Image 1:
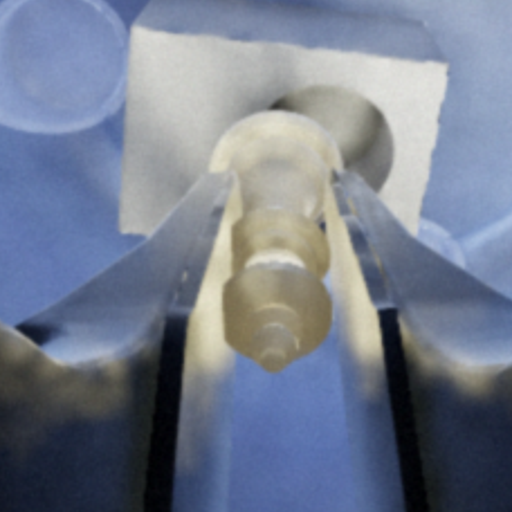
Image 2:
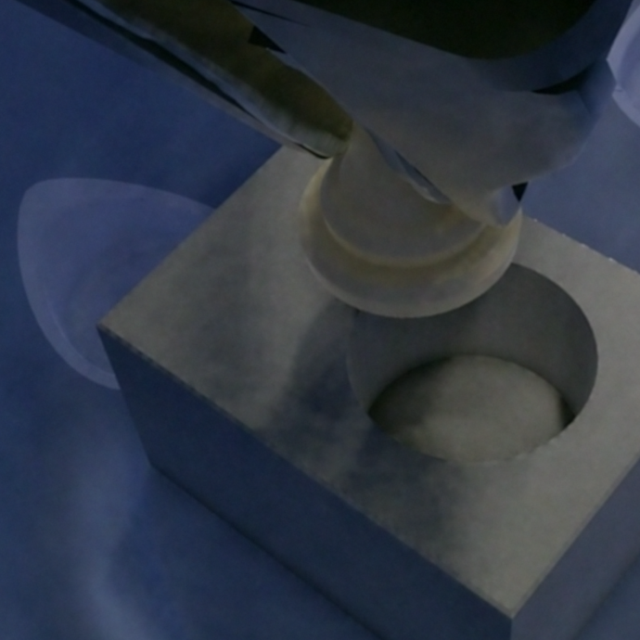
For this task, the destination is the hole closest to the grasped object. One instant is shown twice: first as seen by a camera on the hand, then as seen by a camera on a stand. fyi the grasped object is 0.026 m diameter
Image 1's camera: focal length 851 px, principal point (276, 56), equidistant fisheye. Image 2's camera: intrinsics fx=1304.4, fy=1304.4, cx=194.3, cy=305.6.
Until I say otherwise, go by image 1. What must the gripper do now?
Shift the grasped object 9.5 mm to the right and 3.1 mm away from the viewer. Then push it straight in.
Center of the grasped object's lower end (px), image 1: (276, 171)
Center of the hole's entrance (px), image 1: (322, 153)
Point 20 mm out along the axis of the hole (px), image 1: (326, 193)
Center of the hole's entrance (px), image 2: (469, 353)
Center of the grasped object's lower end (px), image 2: (408, 230)
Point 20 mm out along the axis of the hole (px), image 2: (470, 254)
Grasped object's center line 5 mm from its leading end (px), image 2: (407, 203)
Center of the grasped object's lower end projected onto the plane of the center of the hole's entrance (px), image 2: (413, 307)
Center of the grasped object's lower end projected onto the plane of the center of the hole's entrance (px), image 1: (277, 141)
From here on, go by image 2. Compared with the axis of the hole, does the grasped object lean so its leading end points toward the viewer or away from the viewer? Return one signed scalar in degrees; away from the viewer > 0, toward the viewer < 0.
1
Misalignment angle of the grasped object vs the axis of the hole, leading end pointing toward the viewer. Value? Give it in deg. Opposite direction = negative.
-1
